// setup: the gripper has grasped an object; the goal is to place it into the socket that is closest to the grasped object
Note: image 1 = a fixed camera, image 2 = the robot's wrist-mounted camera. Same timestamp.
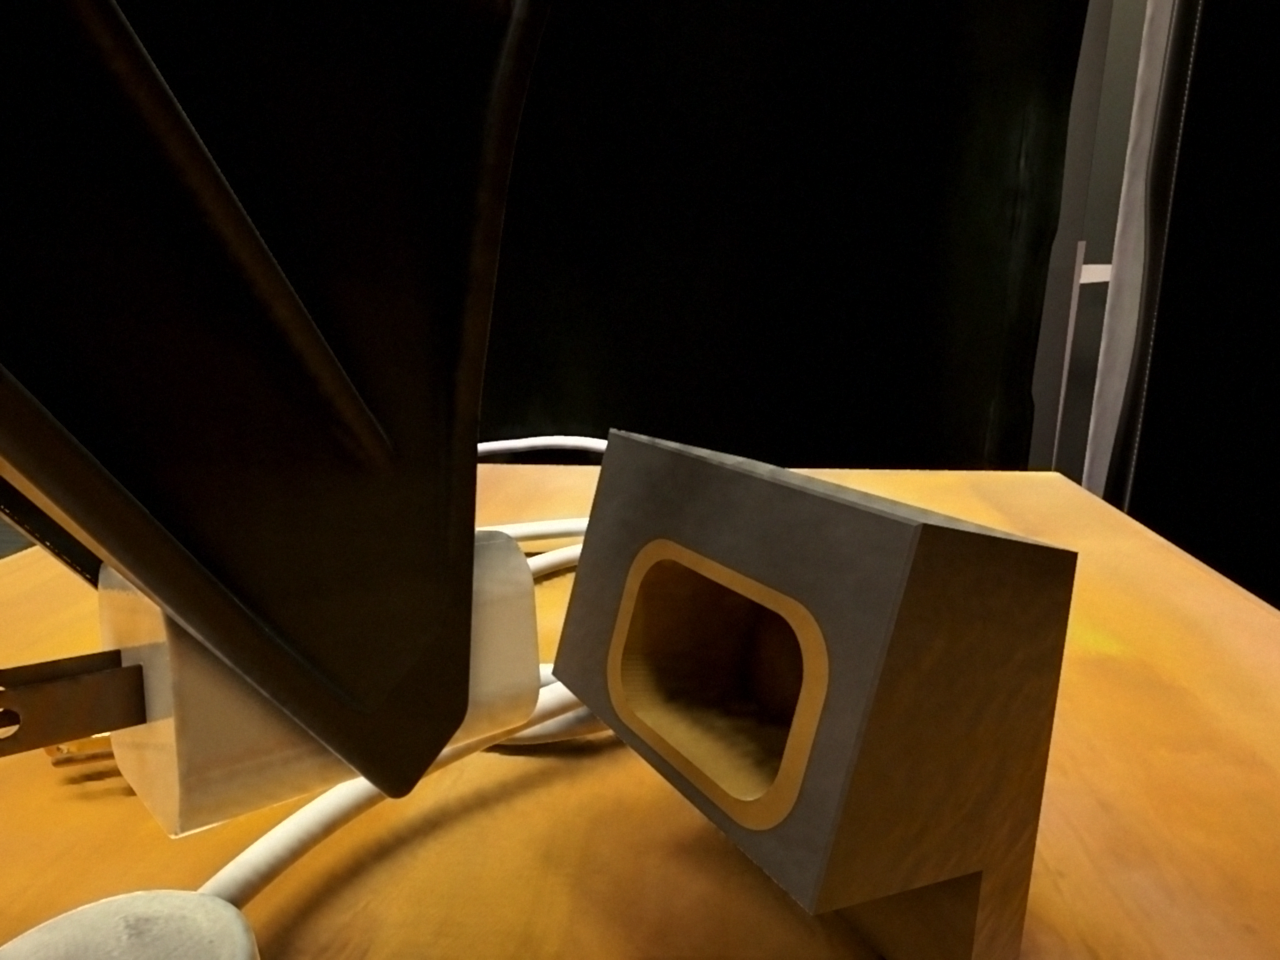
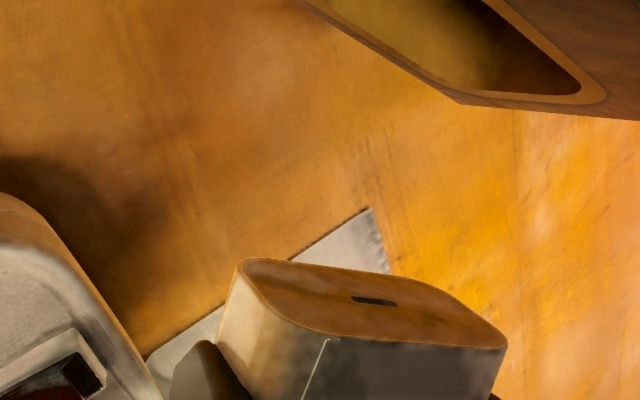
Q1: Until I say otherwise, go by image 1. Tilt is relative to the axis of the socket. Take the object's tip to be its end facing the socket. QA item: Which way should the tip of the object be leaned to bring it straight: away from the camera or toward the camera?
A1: The tip should be leaned 6° toward the camera.
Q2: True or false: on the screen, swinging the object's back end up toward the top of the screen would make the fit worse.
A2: False
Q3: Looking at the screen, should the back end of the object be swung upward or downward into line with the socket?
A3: upward
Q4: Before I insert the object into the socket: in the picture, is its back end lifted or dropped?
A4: Dropped
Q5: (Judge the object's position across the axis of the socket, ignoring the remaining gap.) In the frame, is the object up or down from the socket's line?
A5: It's up from the line in the frame.
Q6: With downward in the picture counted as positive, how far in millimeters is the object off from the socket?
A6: -7 mm
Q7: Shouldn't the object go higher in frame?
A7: No
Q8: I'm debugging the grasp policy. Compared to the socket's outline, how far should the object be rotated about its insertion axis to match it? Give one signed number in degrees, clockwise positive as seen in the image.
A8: 14°
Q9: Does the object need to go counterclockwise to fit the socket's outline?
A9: No
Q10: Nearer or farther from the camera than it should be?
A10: farther
